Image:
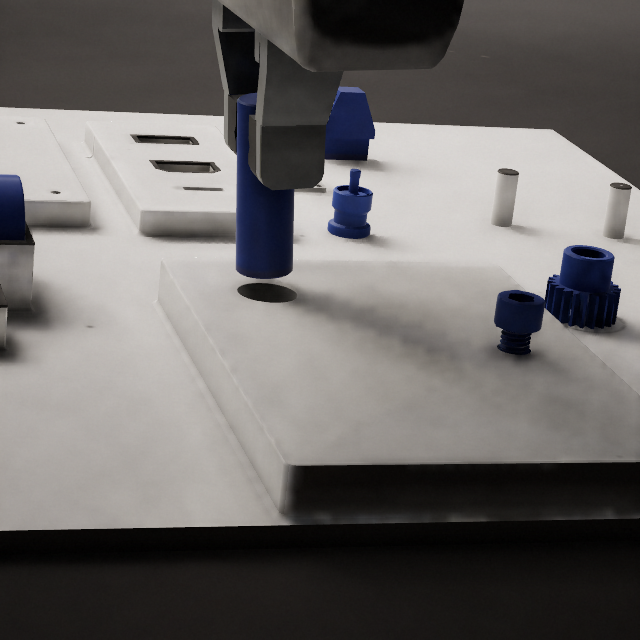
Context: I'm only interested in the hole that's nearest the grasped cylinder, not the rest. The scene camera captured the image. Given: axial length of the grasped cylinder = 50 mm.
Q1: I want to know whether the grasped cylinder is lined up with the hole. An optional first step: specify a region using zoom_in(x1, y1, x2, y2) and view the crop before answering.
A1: zoom_in(170, 190, 330, 350)
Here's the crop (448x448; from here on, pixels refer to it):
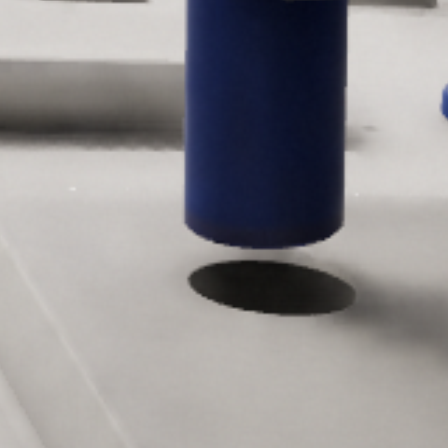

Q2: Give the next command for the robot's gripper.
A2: Swing the grasped cylinder's tail end 5 degrees right, pivoting on its leading end. Move the grasped cylinder 1.5 mm right and 6.0 mm closer to the camera. Then guide it straight in.
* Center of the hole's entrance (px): [272, 286]
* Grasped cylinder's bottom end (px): [263, 225]
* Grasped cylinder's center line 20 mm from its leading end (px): [266, 35]
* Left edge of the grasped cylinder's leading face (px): [183, 223]
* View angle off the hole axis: 72 degrees
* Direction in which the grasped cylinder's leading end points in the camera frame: [-0.02, 0.94, 0.34]

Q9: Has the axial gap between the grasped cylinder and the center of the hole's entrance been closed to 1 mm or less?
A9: No
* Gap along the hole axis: 4.5 mm
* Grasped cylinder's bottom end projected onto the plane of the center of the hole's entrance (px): [259, 267]
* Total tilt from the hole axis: 5 degrees
